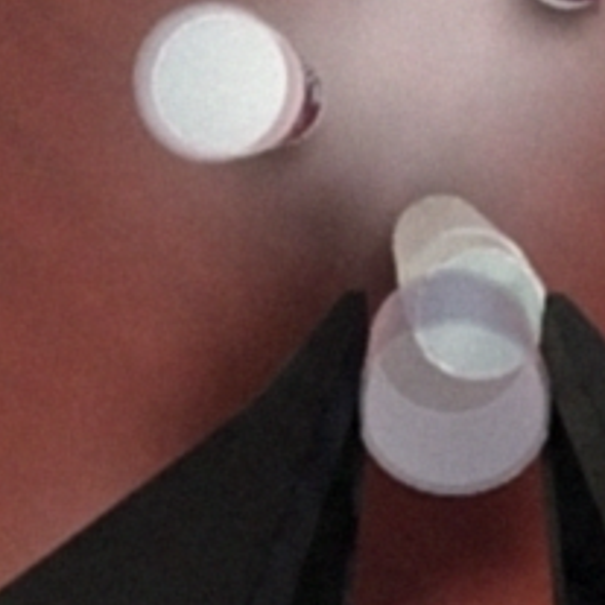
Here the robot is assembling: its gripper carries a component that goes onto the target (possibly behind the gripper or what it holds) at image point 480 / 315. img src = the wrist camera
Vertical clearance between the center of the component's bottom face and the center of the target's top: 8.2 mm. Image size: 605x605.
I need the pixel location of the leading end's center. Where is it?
(452, 345)
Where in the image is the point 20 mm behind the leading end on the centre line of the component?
(454, 398)
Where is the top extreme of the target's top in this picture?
(481, 247)
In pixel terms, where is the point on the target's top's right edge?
(548, 313)
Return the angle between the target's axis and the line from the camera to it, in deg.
15°
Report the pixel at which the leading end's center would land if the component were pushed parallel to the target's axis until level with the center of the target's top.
(447, 333)
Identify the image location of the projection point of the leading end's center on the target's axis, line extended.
(487, 327)
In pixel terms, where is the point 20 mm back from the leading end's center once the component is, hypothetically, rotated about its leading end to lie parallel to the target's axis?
(465, 384)
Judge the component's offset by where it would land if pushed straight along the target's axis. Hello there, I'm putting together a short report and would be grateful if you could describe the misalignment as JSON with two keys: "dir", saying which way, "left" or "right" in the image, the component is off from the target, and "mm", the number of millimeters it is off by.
{"dir": "left", "mm": 5.4}
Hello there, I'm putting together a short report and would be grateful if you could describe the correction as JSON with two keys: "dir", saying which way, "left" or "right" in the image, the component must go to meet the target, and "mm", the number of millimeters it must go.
{"dir": "right", "mm": 5.4}
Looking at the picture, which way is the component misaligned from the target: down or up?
Down
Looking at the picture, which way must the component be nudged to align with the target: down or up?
Up
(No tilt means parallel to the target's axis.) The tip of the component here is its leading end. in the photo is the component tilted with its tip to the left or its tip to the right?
right
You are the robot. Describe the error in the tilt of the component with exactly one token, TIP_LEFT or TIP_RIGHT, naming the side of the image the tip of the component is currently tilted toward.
TIP_RIGHT
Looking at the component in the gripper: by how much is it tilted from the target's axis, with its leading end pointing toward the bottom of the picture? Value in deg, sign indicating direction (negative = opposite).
-6
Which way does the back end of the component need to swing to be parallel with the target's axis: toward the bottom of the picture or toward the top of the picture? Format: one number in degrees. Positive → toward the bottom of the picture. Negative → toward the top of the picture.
-6
